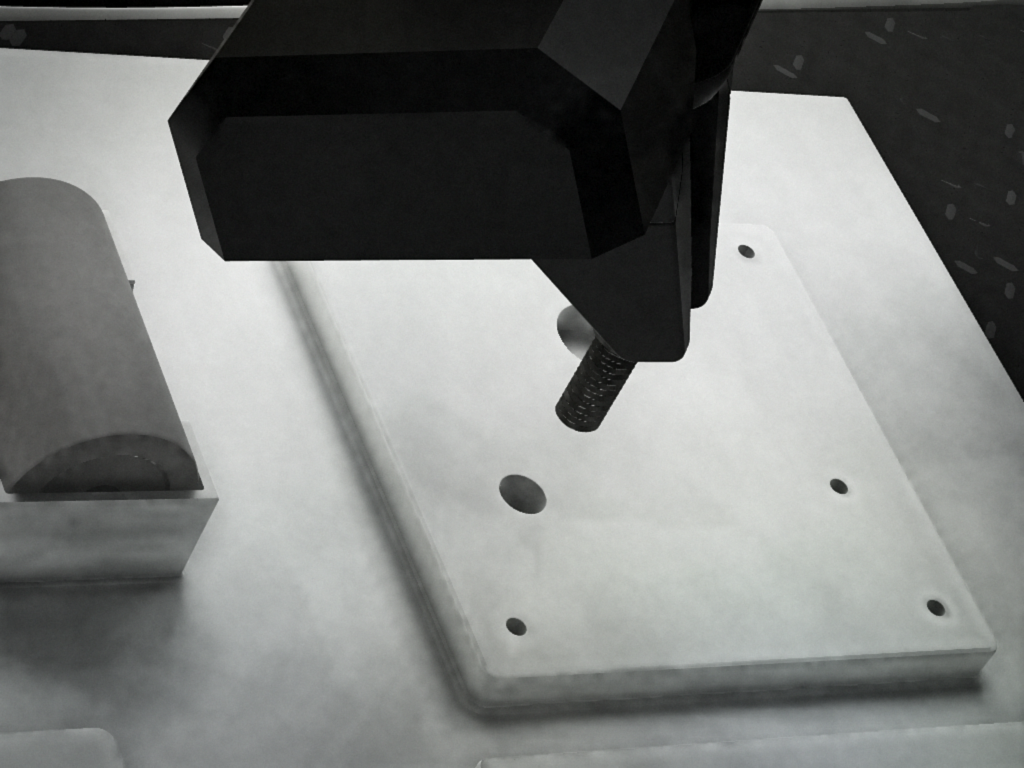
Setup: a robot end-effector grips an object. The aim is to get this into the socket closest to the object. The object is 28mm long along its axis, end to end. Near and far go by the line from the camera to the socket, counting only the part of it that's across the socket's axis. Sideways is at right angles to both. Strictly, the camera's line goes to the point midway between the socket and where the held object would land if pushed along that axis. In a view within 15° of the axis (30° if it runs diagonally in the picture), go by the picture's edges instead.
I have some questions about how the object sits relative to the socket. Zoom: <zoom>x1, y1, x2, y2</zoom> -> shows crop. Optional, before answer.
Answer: <zoom>330, 230, 730, 630</zoom>
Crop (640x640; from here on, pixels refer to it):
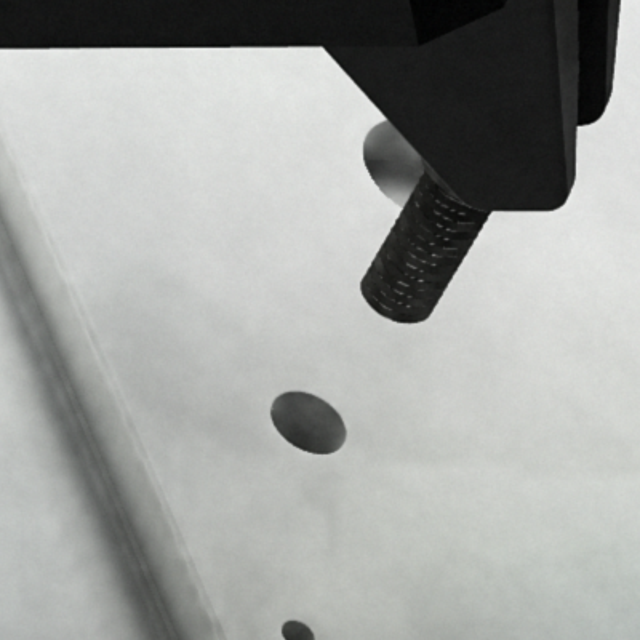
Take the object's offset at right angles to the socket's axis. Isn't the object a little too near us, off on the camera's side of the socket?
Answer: Yes
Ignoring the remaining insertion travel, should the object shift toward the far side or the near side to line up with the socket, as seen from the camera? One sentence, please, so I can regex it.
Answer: It should shift toward the far side.
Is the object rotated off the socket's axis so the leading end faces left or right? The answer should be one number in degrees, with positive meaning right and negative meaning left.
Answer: 0.6
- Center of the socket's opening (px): [309, 422]
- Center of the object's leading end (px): [395, 297]
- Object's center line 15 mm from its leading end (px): [452, 201]
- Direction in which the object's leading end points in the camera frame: [-0.38, 0.67, 0.64]
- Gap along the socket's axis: 3.13 cm
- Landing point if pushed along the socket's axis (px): [280, 487]
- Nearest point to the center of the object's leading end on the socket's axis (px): [423, 233]
